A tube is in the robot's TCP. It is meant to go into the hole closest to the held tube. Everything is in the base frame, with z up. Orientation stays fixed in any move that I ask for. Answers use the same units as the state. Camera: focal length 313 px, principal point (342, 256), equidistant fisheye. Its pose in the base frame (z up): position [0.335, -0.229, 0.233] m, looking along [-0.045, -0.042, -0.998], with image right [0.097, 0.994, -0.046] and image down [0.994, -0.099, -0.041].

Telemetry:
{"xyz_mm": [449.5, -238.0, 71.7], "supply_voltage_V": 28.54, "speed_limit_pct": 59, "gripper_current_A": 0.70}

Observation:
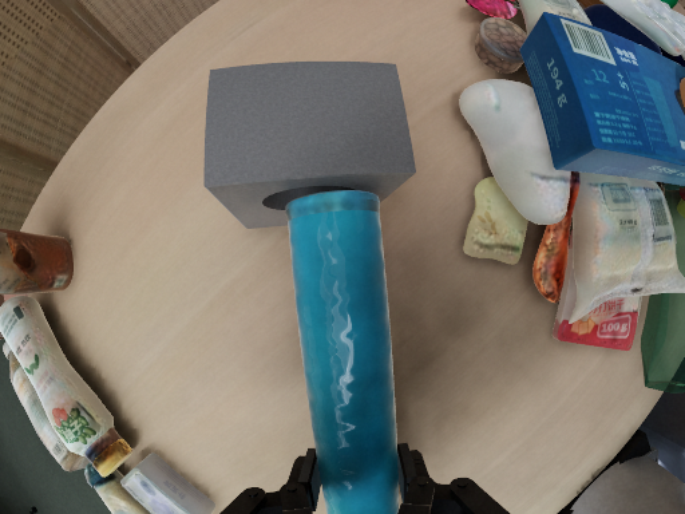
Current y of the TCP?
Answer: -238.0 mm
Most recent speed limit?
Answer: 59%
